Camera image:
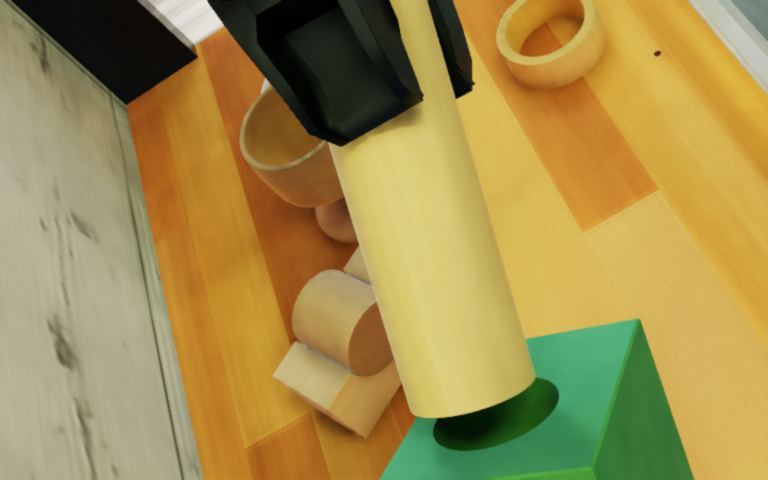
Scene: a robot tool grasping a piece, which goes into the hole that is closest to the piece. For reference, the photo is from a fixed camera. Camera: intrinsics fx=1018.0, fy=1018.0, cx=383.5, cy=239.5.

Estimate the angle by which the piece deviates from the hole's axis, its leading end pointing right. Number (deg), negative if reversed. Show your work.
Leading end at (472, 391)
50 mm back along its center line: (409, 180)
If it were straight, that would be at (392, 191)
The difference has a component of 19.6 px right
At about 4.62 px/mm, that's 19.6 / 4.62 = 4.2 mm
Its rear end leans asin(4.2 / 50) = 5° that way, so its leading end points left
Final answer: -5
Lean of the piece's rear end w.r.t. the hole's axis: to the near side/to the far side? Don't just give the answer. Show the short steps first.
If it were straight, the piece would be seen about 65° from end-on
It's seen about 74° from end-on
Its rear end leans 74 - 65 = 9° to the far side, so its leading end points to the near side
Final answer: Far side
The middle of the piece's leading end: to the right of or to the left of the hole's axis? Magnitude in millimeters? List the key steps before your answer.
Leading end at (472, 391), hole at (495, 412)
Gap along the axis ≈ 7.1 mm
Pushed straight in, it lands at (483, 418)
Its miss has a component of 13.5 px left
Scale that way ≈ 4.39 px/mm
Offset = 13.5 / 4.39 = 3.1 mm
Final answer: Left, 3.1 mm
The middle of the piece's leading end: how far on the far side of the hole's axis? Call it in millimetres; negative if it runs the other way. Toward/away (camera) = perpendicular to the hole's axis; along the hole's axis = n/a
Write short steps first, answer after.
Leading end at (472, 391), hole at (495, 412)
Gap along the axis ≈ 7.1 mm
Pushed straight in, it lands at (483, 418)
Its miss has a component of 1.7 px to the near side
Scale that way ≈ 2.01 px/mm
Offset = 1.7 / 2.01 = 0.8 mm
Final answer: -0.8
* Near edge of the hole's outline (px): (507, 442)
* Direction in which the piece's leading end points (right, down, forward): [0.29, 0.95, 0.12]
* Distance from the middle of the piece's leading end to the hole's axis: 3.2 mm
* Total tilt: 10 degrees
